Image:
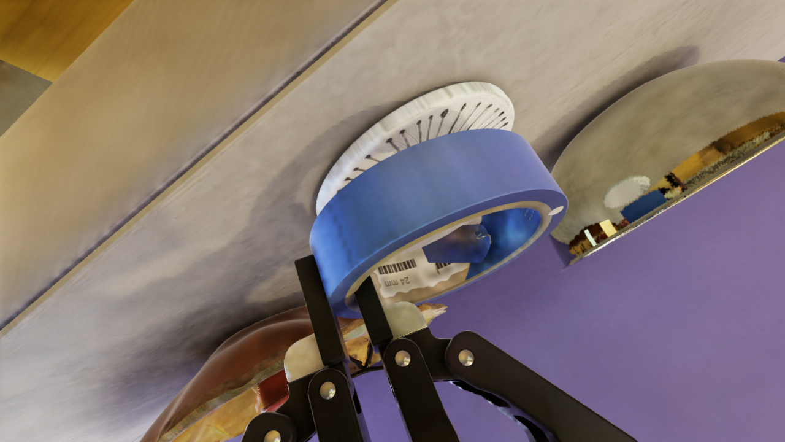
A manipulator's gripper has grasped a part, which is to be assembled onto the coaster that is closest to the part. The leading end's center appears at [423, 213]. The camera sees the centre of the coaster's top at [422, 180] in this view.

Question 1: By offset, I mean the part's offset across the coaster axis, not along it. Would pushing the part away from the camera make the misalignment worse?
No
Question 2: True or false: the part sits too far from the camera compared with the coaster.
False
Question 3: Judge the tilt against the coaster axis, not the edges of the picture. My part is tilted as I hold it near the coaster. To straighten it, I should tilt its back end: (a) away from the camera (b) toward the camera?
a
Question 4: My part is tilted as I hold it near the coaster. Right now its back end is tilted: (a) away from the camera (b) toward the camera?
b
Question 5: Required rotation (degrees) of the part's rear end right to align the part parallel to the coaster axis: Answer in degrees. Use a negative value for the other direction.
+6.4
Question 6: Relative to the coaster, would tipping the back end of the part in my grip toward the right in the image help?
Yes
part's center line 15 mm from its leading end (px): [438, 245]
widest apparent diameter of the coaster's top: 226 px
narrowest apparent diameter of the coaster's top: 90 px
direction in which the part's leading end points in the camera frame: [-0.36, -0.83, 0.43]
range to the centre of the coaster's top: 17.2 cm
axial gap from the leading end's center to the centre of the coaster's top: 21.0 mm
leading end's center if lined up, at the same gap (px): [445, 215]
